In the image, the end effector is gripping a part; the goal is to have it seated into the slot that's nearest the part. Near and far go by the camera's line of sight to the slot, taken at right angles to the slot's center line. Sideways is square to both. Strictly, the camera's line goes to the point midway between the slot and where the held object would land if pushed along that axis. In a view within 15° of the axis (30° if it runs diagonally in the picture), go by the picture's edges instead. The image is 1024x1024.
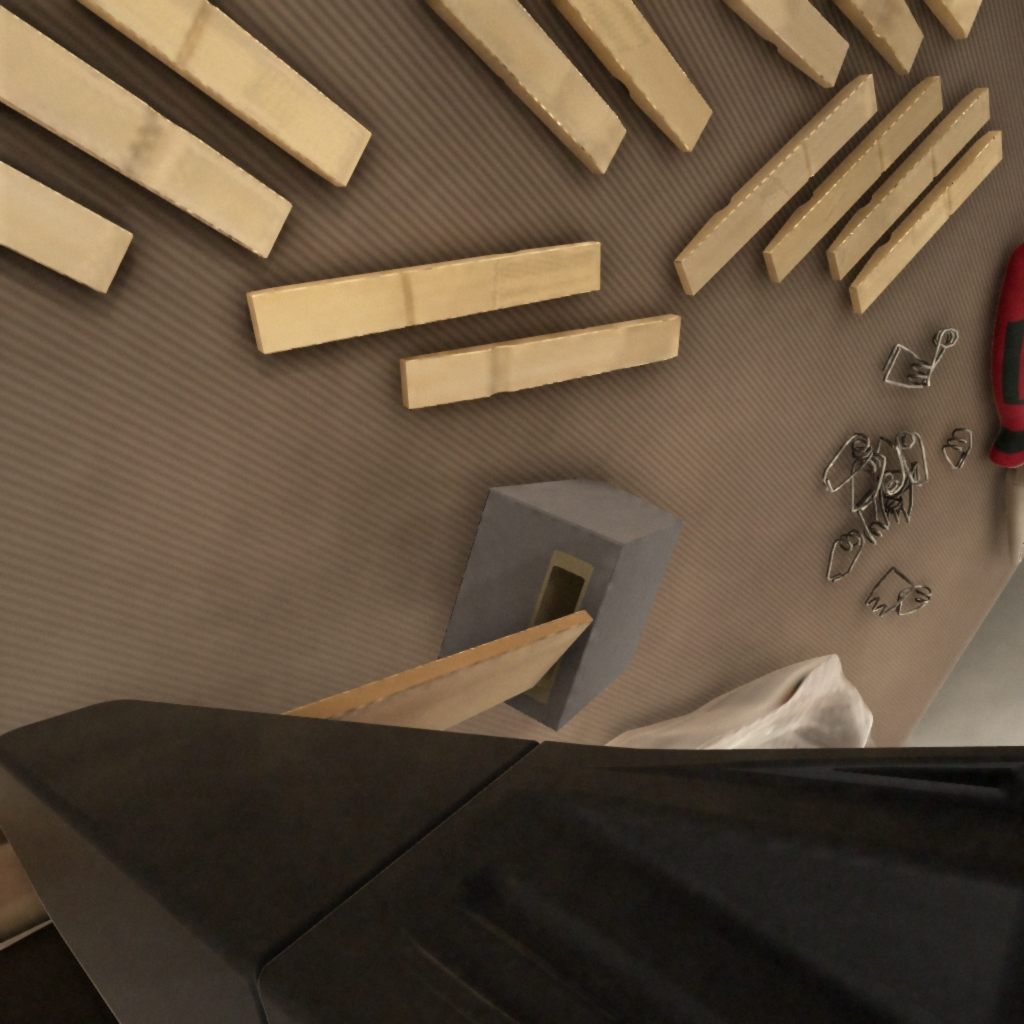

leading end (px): (557,649)
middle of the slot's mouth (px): (550,627)
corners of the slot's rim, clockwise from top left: (553,564), (585,578), (546,690), (516,674)
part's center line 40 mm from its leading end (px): (414,709)
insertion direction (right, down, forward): [0.44, -0.08, 0.89]
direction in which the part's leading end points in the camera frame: [0.53, -0.04, 0.84]
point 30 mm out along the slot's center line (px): (470,672)
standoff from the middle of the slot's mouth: 3.5 mm
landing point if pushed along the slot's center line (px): (565,644)

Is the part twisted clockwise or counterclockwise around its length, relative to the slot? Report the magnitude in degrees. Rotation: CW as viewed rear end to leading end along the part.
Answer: clockwise, 21 deg

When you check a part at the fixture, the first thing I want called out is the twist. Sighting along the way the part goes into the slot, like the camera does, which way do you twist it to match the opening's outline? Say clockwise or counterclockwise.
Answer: counterclockwise

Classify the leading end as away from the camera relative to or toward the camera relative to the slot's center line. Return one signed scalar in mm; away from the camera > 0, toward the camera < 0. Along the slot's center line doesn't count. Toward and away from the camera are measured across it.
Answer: -0.9

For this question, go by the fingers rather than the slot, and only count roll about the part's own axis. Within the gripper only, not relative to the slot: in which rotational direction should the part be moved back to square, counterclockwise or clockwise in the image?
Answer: Counterclockwise

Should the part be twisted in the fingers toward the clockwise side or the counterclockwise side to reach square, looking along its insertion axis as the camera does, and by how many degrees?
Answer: the counterclockwise side, 22 degrees

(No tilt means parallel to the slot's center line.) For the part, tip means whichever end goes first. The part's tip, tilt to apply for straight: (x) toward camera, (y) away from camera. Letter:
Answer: y

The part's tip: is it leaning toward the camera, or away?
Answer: toward
